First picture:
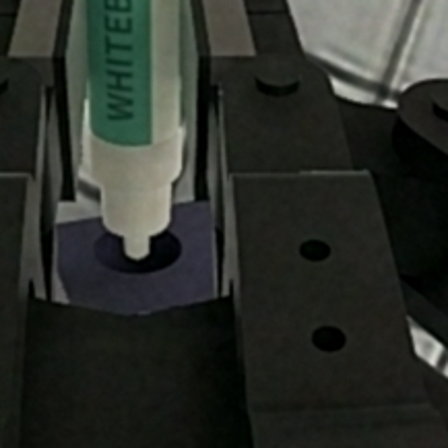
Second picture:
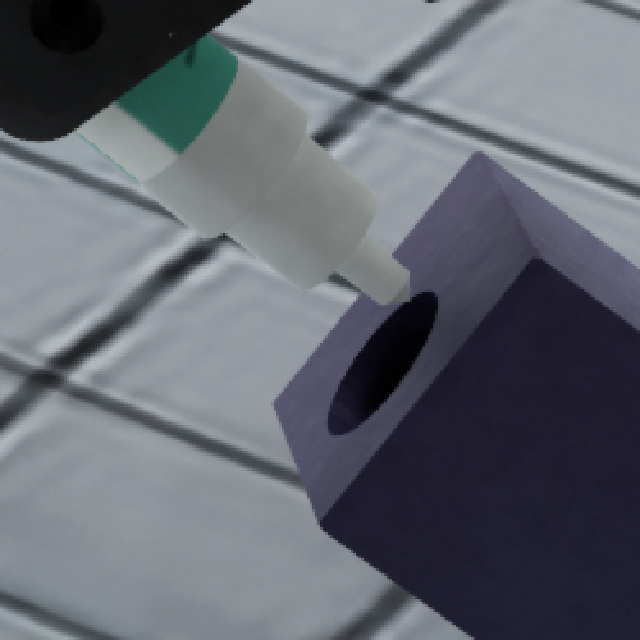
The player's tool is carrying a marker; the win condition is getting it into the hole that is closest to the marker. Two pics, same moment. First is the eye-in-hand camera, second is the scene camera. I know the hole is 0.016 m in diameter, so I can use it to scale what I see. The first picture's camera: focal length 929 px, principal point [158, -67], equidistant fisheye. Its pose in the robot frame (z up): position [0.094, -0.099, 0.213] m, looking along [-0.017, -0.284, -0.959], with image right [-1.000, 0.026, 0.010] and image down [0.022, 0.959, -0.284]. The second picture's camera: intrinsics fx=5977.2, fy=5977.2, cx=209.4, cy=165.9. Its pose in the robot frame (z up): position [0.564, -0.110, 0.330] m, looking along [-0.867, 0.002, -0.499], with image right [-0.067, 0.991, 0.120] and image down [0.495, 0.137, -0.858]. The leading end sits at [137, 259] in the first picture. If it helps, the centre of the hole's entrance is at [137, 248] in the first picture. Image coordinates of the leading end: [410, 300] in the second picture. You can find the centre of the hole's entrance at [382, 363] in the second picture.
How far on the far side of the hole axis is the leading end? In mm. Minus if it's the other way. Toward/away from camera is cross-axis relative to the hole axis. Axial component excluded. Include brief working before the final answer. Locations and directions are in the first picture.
The first picture: leading end at [137, 259], hole at [137, 248]
The second picture: leading end at [410, 300], hole at [382, 363]
Let g be the gap along the axis, d the offset away from the first picture's camera, and s the offset to the right in the first picture
s ≈ -0.1 mm
In the first picture it looks -2.0 mm out along the axis: 0.83 g + 0.56 d = -2.0
In the second picture it looks -6.1 mm across the axis (down is positive): 0.9 d - 0.44 s = -6.1
Solving: g = 2.2 mm, d = -6.8 mm
Answer: -6.8
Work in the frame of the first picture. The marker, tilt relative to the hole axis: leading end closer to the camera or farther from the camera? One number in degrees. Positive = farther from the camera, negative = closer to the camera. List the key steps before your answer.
Leading end at [137, 259]
30 mm back along its center line: [134, 109]
If it were straight, that would be at [134, 104]
The difference has a component of 4.2 px closer to the camera
At about 2.73 px/mm, that's 4.2 / 2.73 = 1.5 mm
Its back end leans asin(1.5 / 30) = 3° that way, so its leading end points farther from the camera
Answer: 3
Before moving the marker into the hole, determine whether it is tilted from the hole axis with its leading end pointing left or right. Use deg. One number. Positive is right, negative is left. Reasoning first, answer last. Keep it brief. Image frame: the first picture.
Leading end at [137, 259]
30 mm back along its center line: [134, 109]
If it were straight, that would be at [134, 104]
The difference has a component of 0.2 px left
At about 6.35 px/mm, that's 0.2 / 6.35 = 0.0 mm
Its back end leans asin(0.0 / 30) = 0° that way
Answer: 0
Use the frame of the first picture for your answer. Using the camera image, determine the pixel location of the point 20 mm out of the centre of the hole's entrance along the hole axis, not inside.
[135, 152]
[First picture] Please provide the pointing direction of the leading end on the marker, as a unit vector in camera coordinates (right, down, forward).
[0.00, 0.95, 0.31]
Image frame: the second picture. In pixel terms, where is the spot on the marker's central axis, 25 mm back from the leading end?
[205, 134]
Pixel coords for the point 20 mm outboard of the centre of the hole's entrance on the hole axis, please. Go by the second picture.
[211, 239]
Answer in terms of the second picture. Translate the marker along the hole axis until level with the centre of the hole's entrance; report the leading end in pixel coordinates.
[429, 315]
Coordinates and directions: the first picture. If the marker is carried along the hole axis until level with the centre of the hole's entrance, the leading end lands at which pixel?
[137, 270]
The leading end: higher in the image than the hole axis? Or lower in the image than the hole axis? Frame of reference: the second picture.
higher
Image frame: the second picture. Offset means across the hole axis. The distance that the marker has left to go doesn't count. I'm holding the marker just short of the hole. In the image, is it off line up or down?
up
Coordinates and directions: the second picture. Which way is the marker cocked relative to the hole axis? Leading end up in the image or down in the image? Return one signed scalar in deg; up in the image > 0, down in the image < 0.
-3
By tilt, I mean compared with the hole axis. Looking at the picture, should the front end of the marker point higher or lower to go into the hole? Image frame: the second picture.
higher
